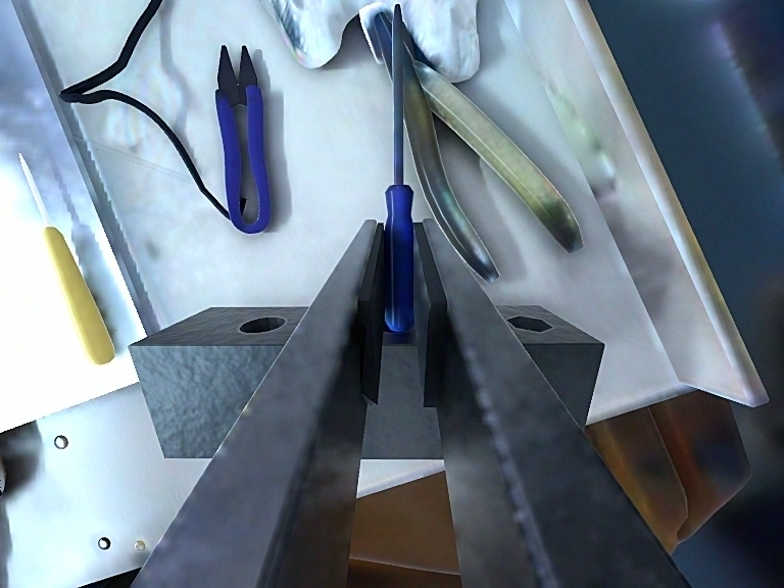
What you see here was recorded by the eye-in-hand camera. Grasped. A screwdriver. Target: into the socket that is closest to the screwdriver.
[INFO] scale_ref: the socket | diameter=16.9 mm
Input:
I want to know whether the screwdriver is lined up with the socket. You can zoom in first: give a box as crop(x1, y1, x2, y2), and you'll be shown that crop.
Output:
crop(340, 220, 490, 370)
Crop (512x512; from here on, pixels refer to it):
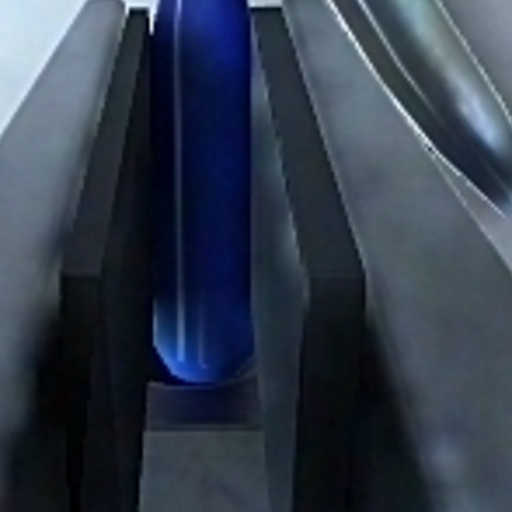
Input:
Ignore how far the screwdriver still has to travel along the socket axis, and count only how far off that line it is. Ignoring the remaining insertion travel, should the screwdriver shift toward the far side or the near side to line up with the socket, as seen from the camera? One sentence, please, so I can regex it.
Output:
It should shift toward the far side.
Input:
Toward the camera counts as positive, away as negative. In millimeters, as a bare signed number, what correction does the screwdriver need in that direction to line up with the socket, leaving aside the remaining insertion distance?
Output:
-5.4
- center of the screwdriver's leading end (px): (205, 368)
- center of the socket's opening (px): (187, 355)
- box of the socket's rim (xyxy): [116, 330, 259, 385]
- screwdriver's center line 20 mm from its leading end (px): (204, 192)
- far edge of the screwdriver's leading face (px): (205, 350)
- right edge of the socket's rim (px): (259, 355)
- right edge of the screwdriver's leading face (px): (249, 367)
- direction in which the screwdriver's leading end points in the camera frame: [0.01, 0.96, 0.29]
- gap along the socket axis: 0.8 mm
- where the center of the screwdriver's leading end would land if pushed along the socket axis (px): (205, 374)
